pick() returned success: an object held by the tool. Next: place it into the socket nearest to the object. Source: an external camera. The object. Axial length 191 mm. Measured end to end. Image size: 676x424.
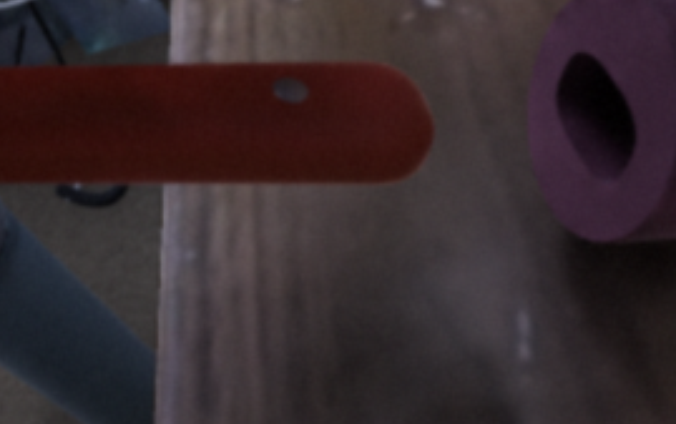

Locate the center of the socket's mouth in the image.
(593, 116)
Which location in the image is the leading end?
(425, 121)
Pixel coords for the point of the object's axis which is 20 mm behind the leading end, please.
(272, 121)
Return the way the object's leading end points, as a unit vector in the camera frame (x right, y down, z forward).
[0.96, -0.04, 0.27]
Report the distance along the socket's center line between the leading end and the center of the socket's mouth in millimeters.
23.0 mm
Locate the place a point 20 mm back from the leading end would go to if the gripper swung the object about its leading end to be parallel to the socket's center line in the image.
(271, 128)
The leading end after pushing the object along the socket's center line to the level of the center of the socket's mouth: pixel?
(585, 114)
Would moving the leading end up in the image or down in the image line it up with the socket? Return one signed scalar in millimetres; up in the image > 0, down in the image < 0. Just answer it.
-0.2
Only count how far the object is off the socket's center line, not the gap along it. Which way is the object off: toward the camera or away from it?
Away from the camera, 1.6 mm.
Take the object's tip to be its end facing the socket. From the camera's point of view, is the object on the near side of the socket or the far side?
The far side.
